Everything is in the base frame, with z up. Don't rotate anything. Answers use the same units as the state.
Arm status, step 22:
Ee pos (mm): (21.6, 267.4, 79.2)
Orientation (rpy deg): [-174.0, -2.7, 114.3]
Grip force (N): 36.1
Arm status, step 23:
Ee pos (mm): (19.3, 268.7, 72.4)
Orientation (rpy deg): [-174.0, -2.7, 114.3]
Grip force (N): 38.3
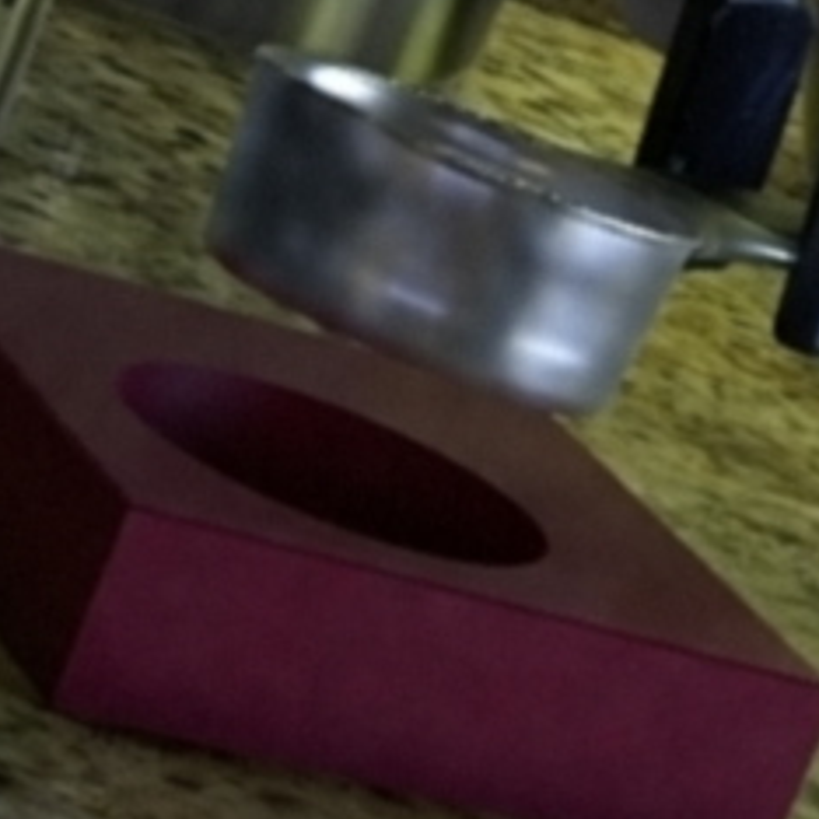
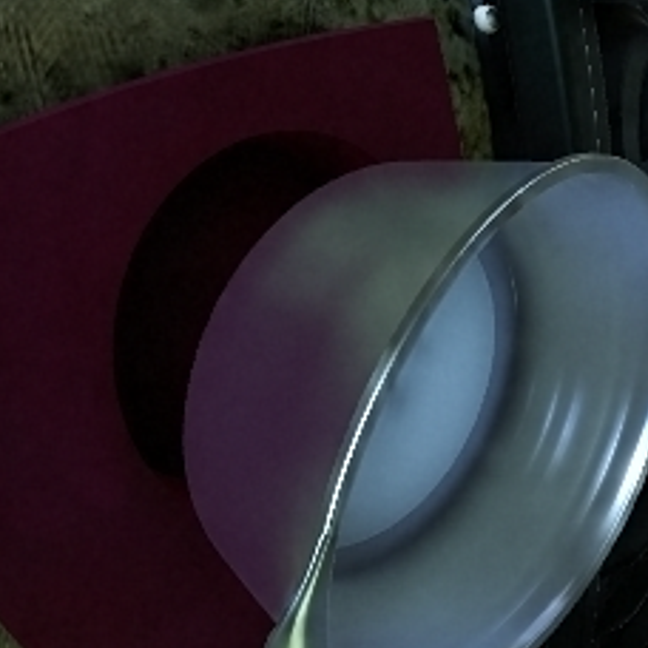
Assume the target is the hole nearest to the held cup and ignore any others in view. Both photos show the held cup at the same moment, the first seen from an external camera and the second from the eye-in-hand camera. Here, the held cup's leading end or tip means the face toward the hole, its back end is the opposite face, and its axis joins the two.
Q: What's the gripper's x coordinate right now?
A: 19.3 mm
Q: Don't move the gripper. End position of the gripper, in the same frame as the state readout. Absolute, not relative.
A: (19.3, 268.7, 72.4)
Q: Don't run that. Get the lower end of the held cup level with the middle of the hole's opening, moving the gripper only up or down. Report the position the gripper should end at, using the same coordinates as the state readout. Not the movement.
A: (19.3, 268.7, 54.9)
